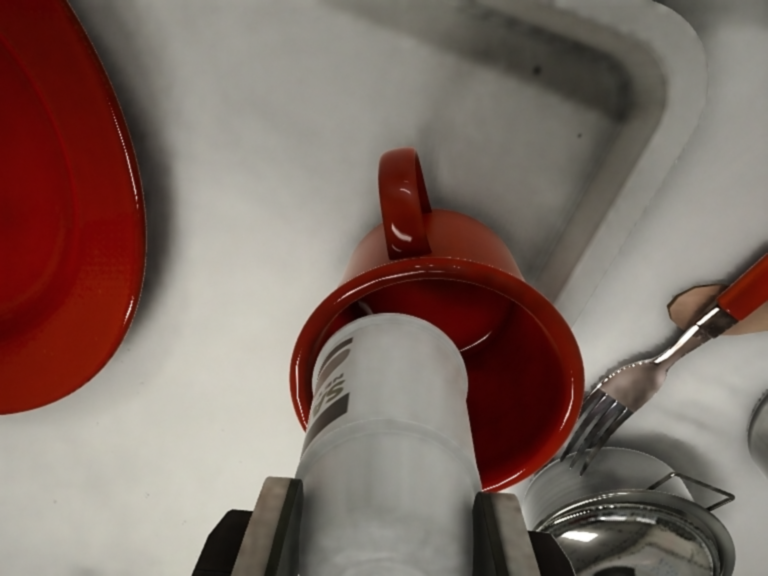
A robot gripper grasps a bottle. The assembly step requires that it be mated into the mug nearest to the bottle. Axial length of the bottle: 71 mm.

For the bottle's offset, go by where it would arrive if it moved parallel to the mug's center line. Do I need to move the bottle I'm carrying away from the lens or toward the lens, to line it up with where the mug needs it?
I need to move it away from the lens.
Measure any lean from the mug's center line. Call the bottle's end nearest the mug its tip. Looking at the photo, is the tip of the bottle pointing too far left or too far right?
It's pointing too far left.
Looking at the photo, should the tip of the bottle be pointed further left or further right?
It should be pointed further right.
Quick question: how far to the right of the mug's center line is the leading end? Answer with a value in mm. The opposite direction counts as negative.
-14
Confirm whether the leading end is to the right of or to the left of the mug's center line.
left
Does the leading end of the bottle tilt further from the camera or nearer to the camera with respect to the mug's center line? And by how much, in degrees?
7° further
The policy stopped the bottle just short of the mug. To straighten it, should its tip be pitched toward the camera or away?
Its tip should be pitched toward the camera.
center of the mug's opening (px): [433, 398]
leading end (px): [389, 383]
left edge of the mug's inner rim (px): [305, 386]
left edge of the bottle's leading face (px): [313, 379]
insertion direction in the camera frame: [0.10, -0.42, 0.90]
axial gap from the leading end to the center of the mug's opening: 5 mm
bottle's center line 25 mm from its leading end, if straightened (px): [381, 442]
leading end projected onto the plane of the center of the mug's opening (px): [391, 373]
